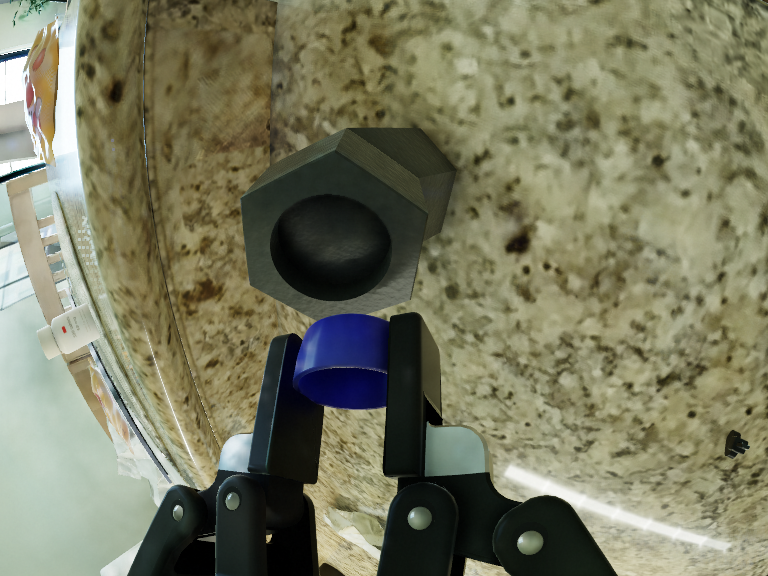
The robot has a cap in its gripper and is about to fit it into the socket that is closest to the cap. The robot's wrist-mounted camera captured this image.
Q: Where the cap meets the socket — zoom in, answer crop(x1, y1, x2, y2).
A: crop(190, 100, 560, 470)
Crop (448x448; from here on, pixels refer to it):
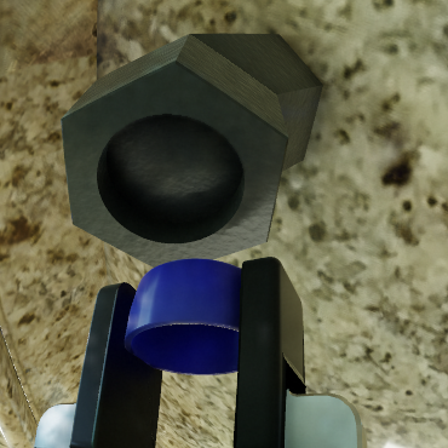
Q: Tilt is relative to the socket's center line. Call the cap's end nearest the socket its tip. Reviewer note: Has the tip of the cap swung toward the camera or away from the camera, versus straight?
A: The tip has swung 14° toward the camera.
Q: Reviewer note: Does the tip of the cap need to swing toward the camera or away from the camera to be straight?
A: The tip needs to swing 14° away from the camera.
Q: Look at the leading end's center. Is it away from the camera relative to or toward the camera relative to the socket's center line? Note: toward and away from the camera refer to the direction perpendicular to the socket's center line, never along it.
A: away
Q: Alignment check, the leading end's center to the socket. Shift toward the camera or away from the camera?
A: toward
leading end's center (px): (200, 290)
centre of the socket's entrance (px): (169, 185)
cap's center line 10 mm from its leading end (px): (197, 330)
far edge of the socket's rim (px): (162, 243)
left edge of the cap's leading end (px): (138, 282)
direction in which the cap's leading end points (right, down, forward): [0.02, -0.79, 0.62]
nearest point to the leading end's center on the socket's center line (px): (158, 232)
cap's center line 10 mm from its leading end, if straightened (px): (198, 324)
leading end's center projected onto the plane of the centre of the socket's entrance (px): (205, 239)
